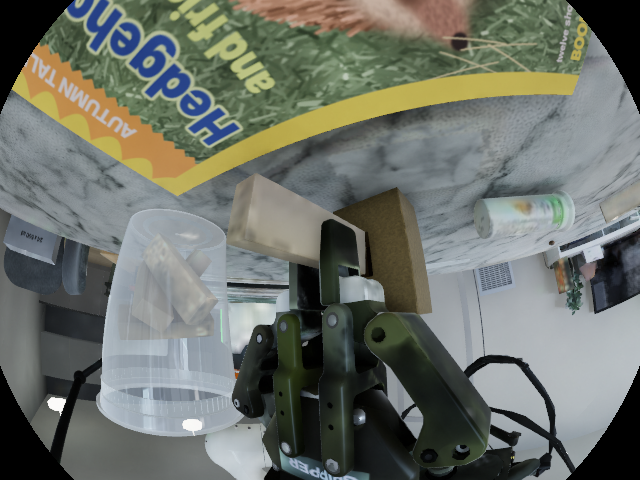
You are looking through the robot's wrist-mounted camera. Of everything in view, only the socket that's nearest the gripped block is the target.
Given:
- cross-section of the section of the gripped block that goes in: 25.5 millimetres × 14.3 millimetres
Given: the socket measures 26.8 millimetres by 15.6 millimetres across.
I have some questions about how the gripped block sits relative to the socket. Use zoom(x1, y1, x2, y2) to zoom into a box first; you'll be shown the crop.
zoom(200, 130, 430, 360)
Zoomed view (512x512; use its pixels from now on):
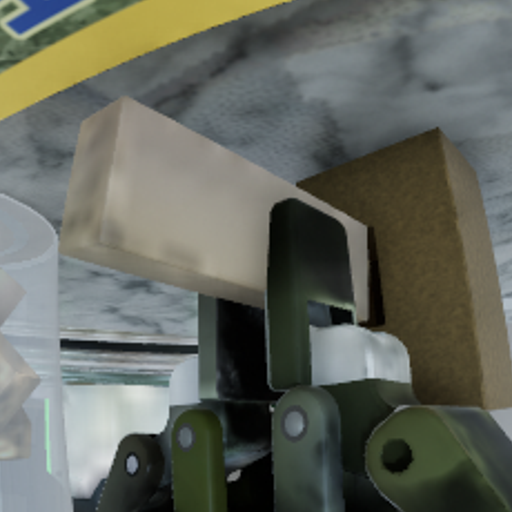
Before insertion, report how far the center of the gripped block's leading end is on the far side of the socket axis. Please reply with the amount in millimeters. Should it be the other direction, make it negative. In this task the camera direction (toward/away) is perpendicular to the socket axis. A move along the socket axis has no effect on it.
1.6
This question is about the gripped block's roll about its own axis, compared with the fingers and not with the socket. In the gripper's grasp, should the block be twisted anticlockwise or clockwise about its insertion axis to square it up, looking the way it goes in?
Anticlockwise
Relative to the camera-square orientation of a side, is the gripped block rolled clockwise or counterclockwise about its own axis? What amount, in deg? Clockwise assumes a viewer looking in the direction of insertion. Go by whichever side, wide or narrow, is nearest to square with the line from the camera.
Counterclockwise, 25.8°
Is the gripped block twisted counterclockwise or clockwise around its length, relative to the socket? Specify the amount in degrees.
Clockwise, 5.9°
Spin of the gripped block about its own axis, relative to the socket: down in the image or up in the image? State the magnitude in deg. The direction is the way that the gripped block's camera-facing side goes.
Down, 5.9°
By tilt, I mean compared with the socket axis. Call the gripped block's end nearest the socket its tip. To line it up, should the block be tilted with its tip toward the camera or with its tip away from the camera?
Tilt it 1.5° with its tip away from the camera.
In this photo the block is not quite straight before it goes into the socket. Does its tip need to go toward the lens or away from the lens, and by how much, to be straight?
Away from the lens, 1.5°
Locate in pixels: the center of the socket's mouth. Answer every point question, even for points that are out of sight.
(353, 279)
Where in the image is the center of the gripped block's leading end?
(345, 276)
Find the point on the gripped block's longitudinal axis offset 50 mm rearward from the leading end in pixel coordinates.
(201, 219)
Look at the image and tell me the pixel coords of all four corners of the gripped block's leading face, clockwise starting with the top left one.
(323, 234), (368, 224), (369, 322), (322, 327)
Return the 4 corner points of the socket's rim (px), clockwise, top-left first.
(323, 239), (373, 223), (385, 324), (331, 335)
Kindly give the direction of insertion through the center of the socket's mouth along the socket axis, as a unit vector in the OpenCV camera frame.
[0.63, 0.25, 0.74]
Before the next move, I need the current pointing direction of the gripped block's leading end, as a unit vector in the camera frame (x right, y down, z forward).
[0.65, 0.26, 0.72]
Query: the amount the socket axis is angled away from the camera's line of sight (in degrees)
32.6°
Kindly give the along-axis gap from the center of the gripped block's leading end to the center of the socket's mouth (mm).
1.5 mm
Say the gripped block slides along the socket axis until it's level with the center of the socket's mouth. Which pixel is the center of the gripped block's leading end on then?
(348, 277)
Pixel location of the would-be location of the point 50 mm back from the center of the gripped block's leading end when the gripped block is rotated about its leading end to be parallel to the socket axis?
(205, 220)
